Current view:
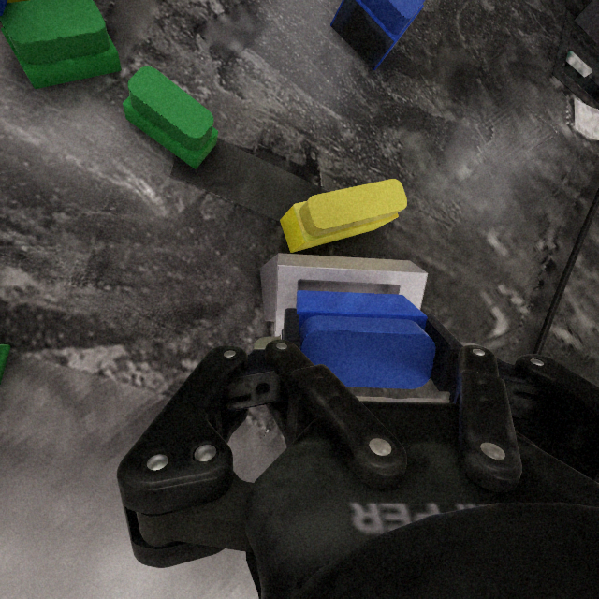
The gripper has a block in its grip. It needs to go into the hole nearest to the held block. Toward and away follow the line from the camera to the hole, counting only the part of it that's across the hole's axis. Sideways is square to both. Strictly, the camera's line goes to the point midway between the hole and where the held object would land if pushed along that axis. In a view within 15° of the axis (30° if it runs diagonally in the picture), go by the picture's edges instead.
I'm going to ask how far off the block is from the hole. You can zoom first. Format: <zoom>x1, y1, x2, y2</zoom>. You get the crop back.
<zoom>250, 220, 440, 410</zoom>
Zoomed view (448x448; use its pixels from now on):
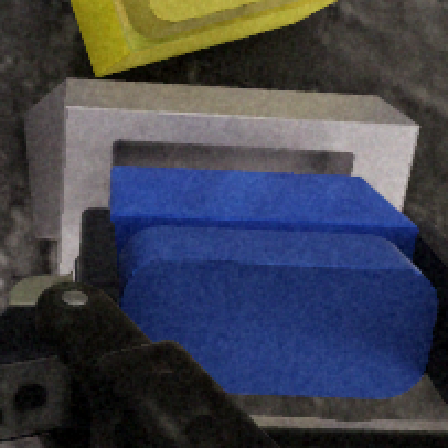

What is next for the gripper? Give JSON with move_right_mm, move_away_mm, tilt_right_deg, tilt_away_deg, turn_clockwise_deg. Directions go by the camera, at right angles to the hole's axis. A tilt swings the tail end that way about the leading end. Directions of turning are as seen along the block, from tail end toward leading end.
{"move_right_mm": 1.7, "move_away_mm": 0.5, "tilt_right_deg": 0, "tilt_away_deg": 5, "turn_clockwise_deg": 1}
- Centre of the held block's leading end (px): (231, 230)
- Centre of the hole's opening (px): (227, 204)
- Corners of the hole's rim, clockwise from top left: (112, 139), (355, 152), (334, 265), (104, 254)
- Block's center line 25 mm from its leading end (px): (248, 267)
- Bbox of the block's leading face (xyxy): [105, 165, 363, 291]
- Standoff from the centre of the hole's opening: 1.7 cm
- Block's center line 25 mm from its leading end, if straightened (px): (251, 275)
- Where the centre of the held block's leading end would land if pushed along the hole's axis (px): (221, 205)
